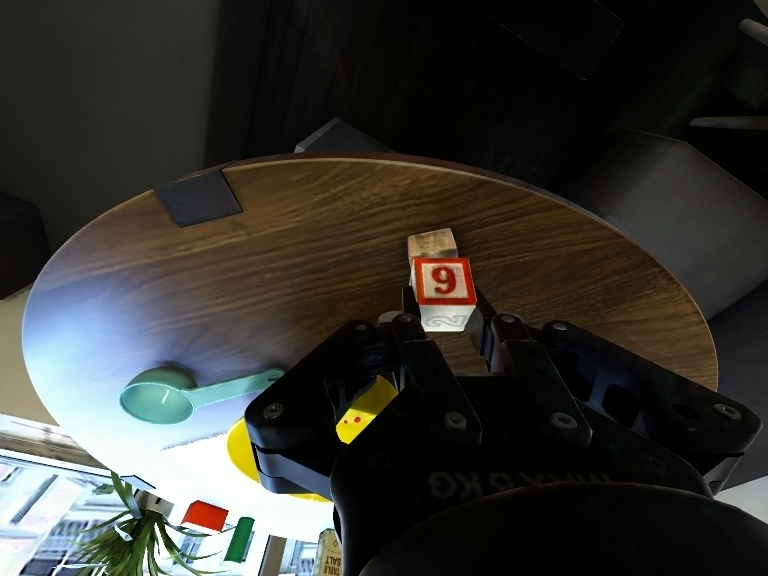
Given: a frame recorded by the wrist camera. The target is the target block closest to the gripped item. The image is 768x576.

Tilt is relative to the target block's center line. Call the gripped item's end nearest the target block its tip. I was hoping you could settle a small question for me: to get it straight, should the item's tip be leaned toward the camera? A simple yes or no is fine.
No
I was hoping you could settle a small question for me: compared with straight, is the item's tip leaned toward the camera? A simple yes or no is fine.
Yes
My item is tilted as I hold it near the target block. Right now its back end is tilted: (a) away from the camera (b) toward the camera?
a
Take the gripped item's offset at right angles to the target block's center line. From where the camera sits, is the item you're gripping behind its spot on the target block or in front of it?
In front
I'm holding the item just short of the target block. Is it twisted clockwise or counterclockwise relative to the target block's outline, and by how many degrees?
Clockwise, 16 degrees.
